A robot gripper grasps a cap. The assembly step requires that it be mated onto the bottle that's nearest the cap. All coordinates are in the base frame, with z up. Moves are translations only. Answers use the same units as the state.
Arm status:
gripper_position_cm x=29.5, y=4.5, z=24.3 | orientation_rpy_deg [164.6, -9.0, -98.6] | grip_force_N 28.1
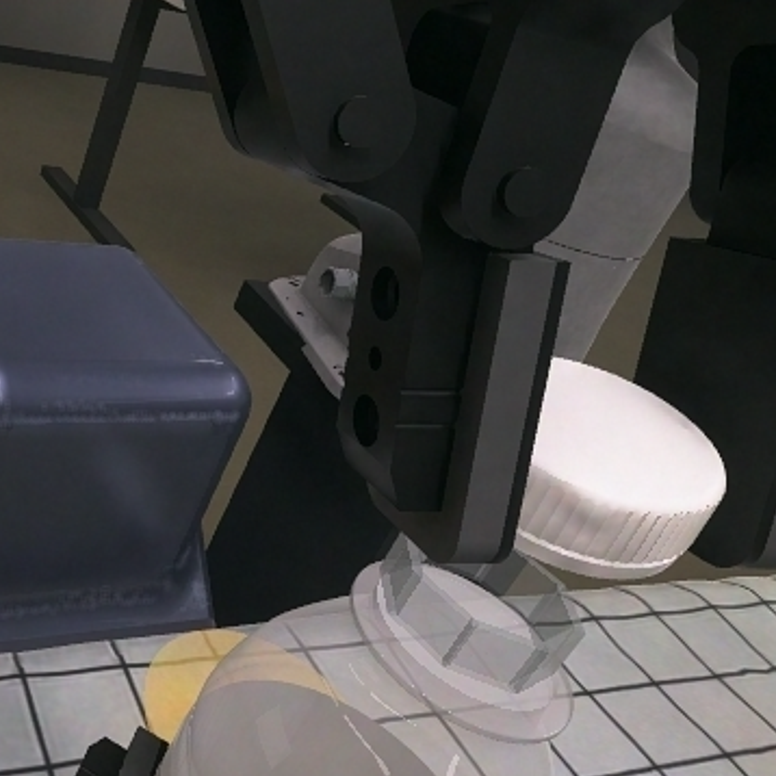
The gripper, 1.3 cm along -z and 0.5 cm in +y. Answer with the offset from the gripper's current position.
x=0.0, y=0.5, z=-1.3
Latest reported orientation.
[164.6, -9.0, -98.6]
